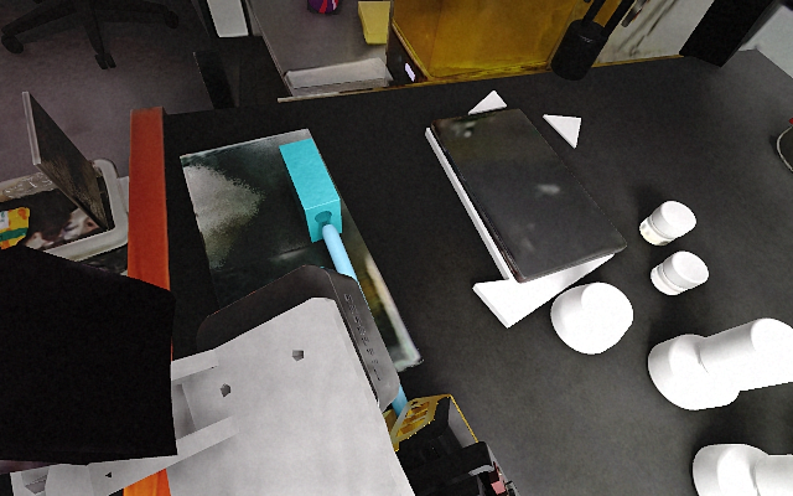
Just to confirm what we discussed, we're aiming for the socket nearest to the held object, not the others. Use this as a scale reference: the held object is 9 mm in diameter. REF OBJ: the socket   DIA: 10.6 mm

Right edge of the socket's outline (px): (331, 213)
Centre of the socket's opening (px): (323, 216)

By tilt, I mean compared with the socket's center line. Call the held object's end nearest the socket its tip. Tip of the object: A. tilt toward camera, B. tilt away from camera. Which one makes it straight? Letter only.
B
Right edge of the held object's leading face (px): (333, 225)
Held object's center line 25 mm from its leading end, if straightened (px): (342, 262)
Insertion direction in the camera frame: [-0.41, -0.81, 0.42]
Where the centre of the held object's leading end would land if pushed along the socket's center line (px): (323, 218)
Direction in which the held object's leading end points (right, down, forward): [-0.40, -0.86, 0.31]
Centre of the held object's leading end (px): (327, 227)
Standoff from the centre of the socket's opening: 0.66 cm

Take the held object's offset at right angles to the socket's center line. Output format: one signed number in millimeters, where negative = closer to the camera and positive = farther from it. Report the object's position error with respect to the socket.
2.3
